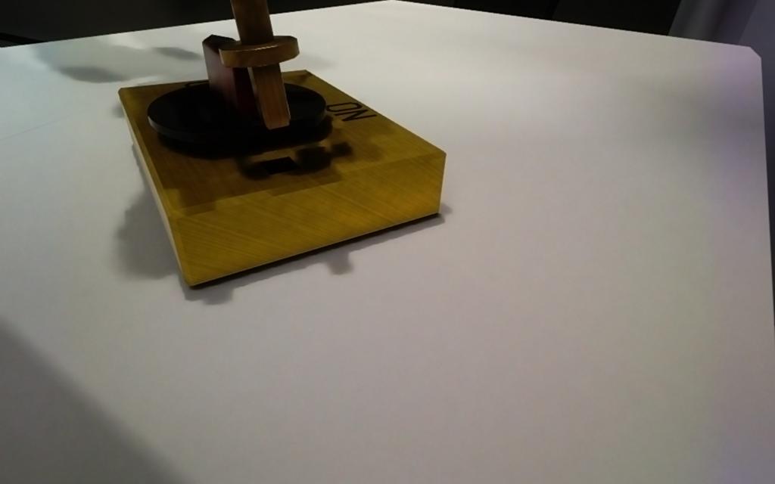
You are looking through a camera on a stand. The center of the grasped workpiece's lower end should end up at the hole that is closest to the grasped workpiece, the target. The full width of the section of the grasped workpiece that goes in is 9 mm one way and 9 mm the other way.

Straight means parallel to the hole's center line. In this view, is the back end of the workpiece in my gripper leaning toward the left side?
Yes
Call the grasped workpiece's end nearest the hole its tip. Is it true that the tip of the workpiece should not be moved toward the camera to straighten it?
Yes
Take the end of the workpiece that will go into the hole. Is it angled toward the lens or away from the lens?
Toward the lens
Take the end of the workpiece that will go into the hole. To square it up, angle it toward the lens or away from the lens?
Away from the lens
